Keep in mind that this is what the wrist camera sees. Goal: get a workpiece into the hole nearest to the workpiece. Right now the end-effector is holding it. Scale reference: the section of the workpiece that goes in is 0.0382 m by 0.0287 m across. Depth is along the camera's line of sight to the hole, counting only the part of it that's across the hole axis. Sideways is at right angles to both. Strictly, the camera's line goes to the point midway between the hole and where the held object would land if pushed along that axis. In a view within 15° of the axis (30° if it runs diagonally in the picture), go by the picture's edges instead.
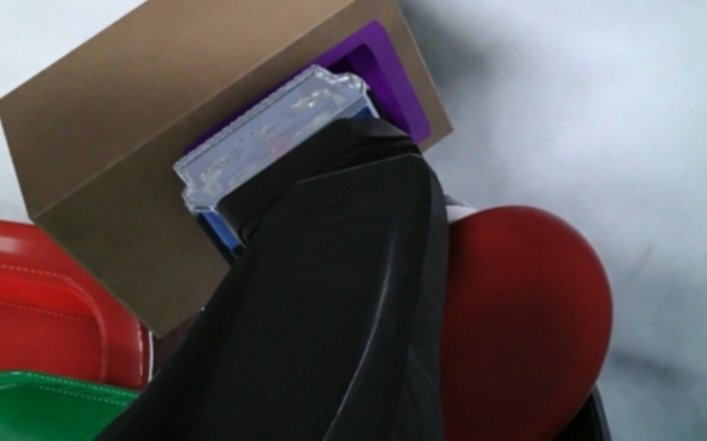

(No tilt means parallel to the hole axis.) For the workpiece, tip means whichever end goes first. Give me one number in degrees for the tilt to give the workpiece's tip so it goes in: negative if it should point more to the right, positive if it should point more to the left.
-6.8°
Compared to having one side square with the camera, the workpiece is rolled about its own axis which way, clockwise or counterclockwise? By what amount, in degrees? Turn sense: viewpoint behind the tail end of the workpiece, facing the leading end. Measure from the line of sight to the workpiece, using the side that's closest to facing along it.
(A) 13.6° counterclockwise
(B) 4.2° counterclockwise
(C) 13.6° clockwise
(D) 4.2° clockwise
C
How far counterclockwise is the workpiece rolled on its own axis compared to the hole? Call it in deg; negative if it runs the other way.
-2.3
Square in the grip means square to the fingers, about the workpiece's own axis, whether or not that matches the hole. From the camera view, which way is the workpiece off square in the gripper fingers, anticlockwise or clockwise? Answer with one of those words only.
clockwise
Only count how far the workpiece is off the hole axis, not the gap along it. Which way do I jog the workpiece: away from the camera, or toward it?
away
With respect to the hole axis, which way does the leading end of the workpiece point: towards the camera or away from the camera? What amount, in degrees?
Away, 12.0°
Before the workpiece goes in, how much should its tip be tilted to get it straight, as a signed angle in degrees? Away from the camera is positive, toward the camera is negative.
-12.0°
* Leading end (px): (280, 168)
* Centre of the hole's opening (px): (315, 142)
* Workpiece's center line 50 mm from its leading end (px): (406, 280)
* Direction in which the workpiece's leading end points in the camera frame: [-0.43, -0.31, 0.85]
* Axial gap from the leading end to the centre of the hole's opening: 9 mm
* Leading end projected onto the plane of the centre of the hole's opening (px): (262, 144)
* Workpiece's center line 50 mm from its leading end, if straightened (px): (406, 344)
